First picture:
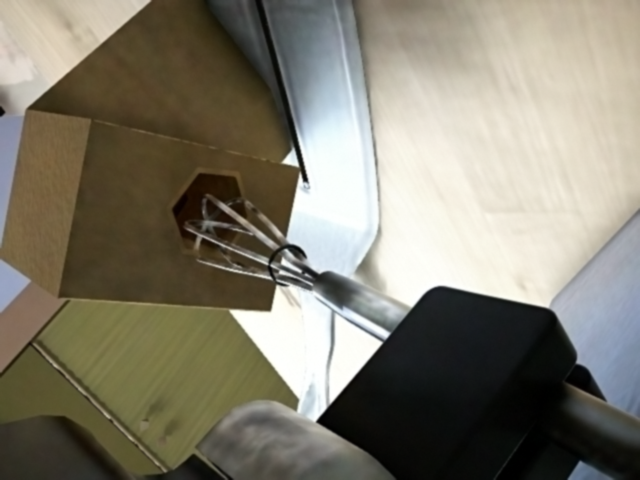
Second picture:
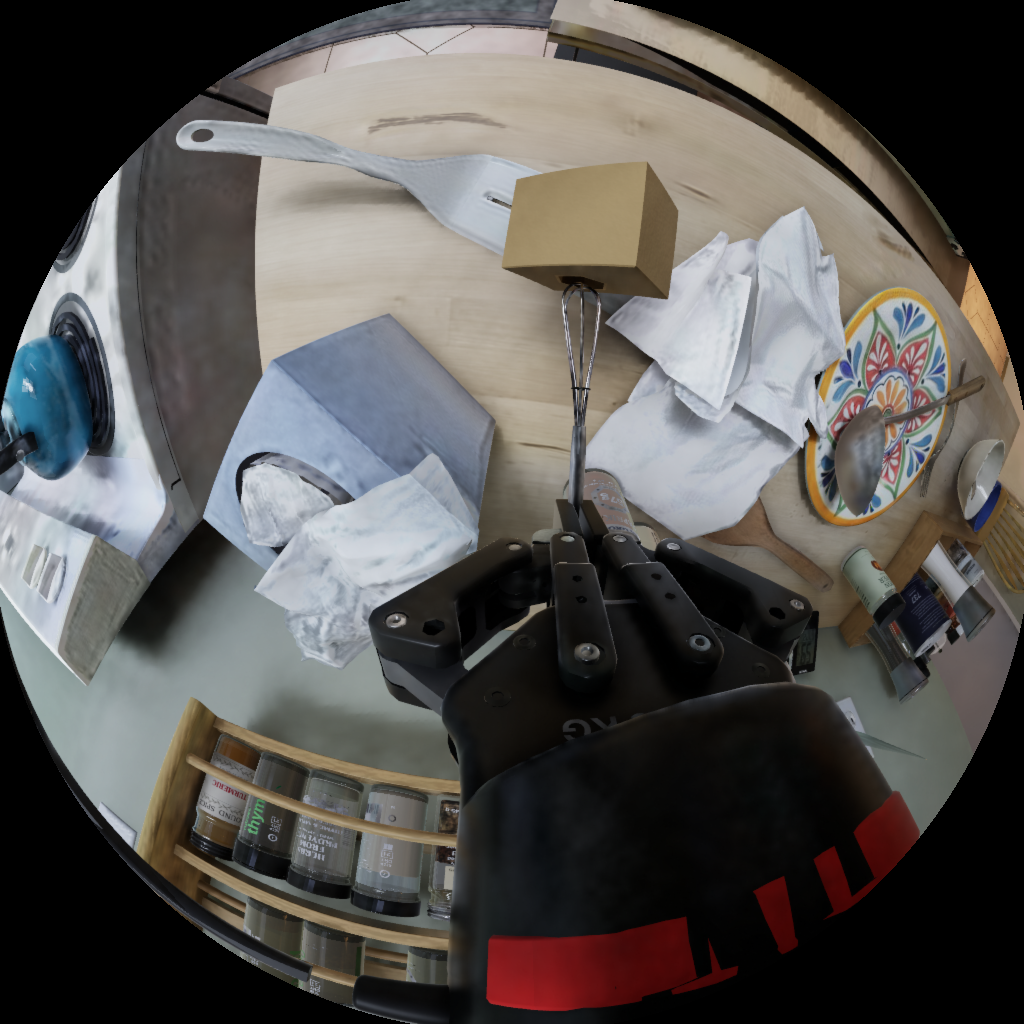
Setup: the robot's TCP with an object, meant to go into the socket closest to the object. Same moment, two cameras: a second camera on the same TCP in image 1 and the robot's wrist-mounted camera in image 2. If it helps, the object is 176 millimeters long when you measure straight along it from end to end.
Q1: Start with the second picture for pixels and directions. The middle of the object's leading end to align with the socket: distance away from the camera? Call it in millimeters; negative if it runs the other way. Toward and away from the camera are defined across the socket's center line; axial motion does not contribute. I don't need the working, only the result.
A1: 2.8

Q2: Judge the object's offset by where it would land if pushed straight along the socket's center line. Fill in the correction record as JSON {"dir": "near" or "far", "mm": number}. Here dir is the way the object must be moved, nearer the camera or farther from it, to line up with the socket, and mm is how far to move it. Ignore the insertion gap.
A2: {"dir": "far", "mm": 2.8}

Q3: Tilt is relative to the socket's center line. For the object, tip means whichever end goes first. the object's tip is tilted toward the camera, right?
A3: no

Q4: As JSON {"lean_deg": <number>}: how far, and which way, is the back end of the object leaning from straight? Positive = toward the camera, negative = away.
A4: {"lean_deg": 7.4}

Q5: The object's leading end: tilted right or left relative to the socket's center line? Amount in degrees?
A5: 7.8° left

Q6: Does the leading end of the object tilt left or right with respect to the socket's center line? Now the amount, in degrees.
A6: 7.8° left
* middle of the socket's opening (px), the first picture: (211, 213)
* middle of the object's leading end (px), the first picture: (206, 222)
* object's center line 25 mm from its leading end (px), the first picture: (243, 242)
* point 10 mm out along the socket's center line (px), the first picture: (232, 220)
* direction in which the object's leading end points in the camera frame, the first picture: [-0.47, -0.20, 0.86]
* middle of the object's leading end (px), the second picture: (581, 282)
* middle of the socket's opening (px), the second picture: (581, 282)
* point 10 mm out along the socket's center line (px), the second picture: (578, 303)
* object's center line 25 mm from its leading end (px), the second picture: (581, 335)
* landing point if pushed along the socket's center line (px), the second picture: (581, 281)
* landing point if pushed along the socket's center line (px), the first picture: (205, 222)

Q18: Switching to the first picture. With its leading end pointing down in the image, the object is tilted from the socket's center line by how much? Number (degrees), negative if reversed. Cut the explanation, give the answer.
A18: -3.6

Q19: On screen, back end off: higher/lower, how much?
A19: Lower, 3.6°

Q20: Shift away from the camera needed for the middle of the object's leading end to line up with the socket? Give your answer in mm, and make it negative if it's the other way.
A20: 1.1
